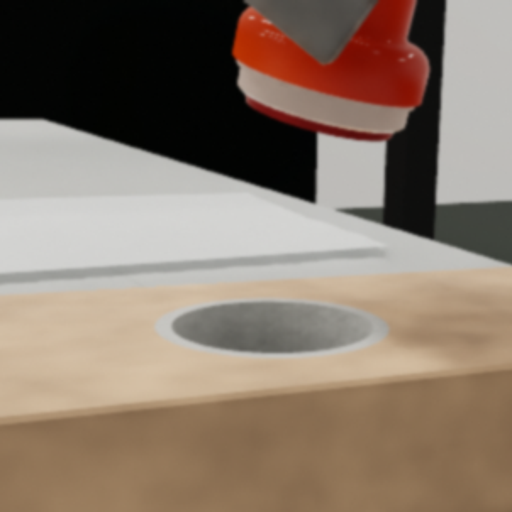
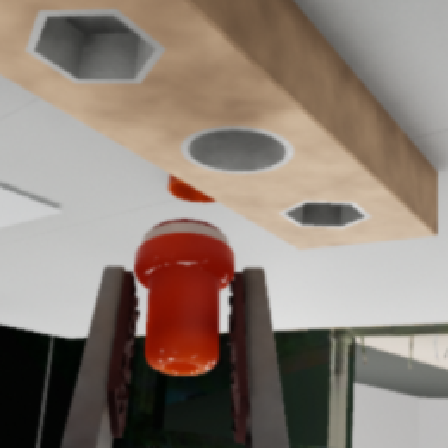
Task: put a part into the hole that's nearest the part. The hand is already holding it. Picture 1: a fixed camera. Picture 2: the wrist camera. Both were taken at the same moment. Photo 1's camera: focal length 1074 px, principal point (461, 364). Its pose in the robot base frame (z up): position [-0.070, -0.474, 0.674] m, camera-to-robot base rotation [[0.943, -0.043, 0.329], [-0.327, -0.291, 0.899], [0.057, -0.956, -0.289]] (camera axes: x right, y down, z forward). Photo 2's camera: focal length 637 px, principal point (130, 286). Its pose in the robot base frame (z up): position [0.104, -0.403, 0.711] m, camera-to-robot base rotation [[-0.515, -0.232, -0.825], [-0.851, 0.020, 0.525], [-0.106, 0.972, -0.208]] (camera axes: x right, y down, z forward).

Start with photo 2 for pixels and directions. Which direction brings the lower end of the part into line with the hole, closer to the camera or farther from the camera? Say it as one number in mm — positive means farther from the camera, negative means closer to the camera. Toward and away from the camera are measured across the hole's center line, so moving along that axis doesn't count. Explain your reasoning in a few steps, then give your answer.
Photo 2: leading end at (185, 238), hole at (236, 152)
Photo 1: leading end at (319, 117), hole at (274, 325)
Let g be the gap along the axis, d the offset away from photo 2's camera, and s the offset to the right in photo 2
s ≈ -11.6 mm
In photo 2 it looks 22.8 mm out along the axis: 0.91 g + 0.41 d + 0.01 s = 22.8
In photo 1 it looks 5.9 mm across the axis (right is positive): -0.96 d - 0.28 s = 5.9
Solving: g = 26.4 mm, d = -2.8 mm
Answer: 2.8
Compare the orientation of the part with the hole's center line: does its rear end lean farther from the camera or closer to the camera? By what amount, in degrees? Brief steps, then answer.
If it were straight, the part would be seen about 73° from end-on
It's seen about 61° from end-on
Its rear end leans 73 - 61 = 12° closer to the camera, so its leading end points farther from the camera
Answer: closer, 12 degrees
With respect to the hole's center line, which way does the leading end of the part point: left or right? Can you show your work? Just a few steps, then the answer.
Leading end at (185, 238)
30 mm back along its center line: (181, 346)
If it were straight, that would be at (174, 352)
The difference has a component of 7.3 px right
At about 4.05 px/mm, that's 7.3 / 4.05 = 1.8 mm
Its rear end leans asin(1.8 / 30) = 3° that way, so its leading end points left
Answer: left
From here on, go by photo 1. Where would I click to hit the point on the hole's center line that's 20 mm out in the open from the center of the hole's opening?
(275, 174)
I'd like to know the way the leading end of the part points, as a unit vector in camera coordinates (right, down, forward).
[-0.27, 0.89, 0.36]
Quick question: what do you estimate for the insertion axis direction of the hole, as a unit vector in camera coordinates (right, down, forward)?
[-0.06, 0.96, 0.29]
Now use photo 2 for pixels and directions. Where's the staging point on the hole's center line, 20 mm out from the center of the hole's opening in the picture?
(231, 221)
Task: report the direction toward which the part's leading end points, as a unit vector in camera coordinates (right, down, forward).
[0.06, -0.90, 0.42]
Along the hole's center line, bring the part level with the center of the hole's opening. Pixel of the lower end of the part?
(193, 145)
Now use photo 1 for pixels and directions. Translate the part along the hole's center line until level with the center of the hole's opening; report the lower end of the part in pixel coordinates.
(316, 306)
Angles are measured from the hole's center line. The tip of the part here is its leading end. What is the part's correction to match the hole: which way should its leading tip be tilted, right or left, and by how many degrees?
Right, 11 degrees
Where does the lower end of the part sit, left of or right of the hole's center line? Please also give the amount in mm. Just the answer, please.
right, 5.7 mm
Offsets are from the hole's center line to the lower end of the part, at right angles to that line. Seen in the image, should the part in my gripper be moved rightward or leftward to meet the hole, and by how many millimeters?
Leftward, 5.7 mm
